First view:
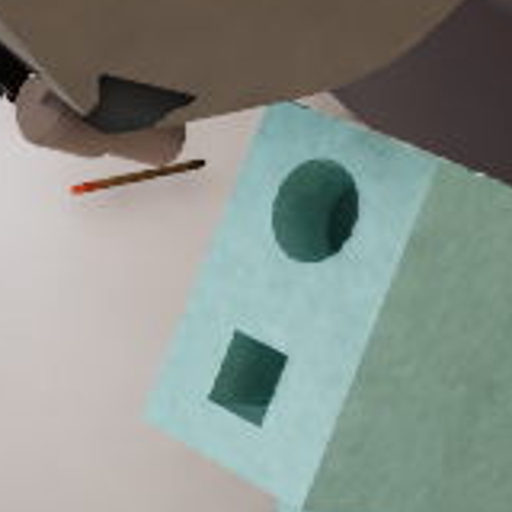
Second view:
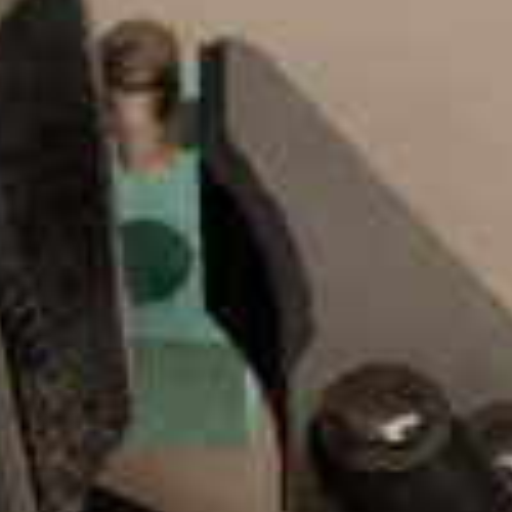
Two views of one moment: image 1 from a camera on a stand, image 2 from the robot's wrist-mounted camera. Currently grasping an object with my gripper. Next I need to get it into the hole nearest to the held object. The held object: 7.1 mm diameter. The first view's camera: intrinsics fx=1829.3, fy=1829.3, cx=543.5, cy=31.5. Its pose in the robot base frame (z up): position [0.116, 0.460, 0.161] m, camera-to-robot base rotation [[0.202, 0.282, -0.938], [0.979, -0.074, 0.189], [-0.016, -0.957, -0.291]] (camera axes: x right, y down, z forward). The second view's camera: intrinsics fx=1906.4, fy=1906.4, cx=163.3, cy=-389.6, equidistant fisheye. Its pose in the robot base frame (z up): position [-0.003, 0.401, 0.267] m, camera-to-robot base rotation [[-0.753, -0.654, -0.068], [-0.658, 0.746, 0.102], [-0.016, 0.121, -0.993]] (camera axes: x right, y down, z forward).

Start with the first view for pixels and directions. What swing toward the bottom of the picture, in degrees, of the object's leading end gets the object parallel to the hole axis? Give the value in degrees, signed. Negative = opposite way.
1.6
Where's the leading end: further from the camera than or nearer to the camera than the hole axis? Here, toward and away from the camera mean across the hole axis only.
Further
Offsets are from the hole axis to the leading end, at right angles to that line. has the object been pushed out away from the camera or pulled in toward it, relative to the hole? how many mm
pushed out away from the camera, 2.3 mm
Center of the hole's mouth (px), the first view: [314, 210]
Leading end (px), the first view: [167, 137]
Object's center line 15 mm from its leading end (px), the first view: [49, 106]
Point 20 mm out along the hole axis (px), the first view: [186, 173]
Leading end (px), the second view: [148, 157]
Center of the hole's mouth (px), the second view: [140, 261]
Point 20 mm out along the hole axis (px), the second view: [125, 144]
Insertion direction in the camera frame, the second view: [0.06, 0.80, 0.59]
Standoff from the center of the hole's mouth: 21.3 mm
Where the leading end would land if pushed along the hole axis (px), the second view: [162, 282]
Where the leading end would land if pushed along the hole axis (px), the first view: [305, 180]
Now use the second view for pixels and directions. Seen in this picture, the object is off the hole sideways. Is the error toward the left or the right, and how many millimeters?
Toward the right, 1.9 mm
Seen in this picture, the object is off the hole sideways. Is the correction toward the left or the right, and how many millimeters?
Toward the left, 1.9 mm
